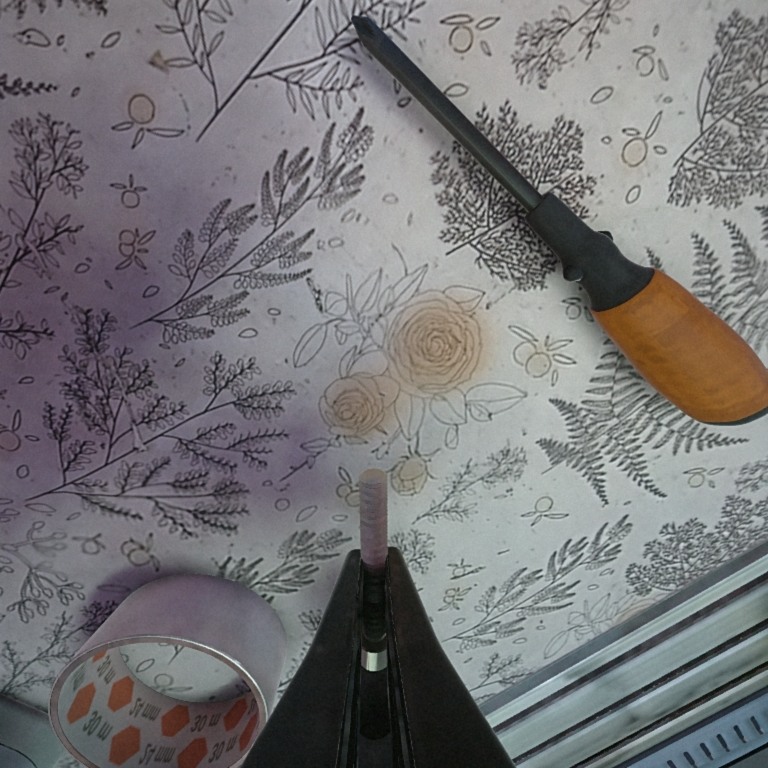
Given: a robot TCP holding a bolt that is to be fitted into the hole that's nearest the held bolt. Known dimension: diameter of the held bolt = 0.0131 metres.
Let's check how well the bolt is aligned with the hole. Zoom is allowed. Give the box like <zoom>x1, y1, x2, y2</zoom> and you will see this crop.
<zoom>200, 418, 550, 768</zoom>
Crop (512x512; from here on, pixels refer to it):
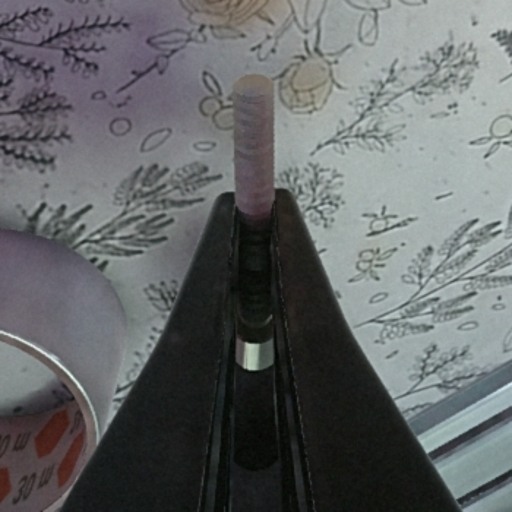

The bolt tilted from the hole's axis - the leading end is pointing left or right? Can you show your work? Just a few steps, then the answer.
Leading end at (256, 336)
50 mm back along its center line: (254, 140)
If it were straight, that would be at (247, 141)
The difference has a component of 6.7 px right
At about 5.0 px/mm, that's 6.7 / 5.0 = 1.3 mm
Its tail end leans asin(1.3 / 50) = 1° that way, so its leading end points left
Answer: Left

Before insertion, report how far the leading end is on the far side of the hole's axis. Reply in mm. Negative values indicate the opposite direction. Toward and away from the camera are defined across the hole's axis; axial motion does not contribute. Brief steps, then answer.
Leading end at (256, 336), hole at (256, 417)
Gap along the axis ≈ 14.5 mm
Pushed straight in, it lands at (258, 384)
Its miss has a component of 31.5 px away from the camera
Scale that way ≈ 5.81 px/mm
Offset = 31.5 / 5.81 = 5.4 mm
Answer: 5.4

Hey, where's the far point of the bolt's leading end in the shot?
(254, 305)

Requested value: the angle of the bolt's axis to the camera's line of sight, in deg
34

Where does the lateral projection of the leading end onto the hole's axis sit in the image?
(253, 366)
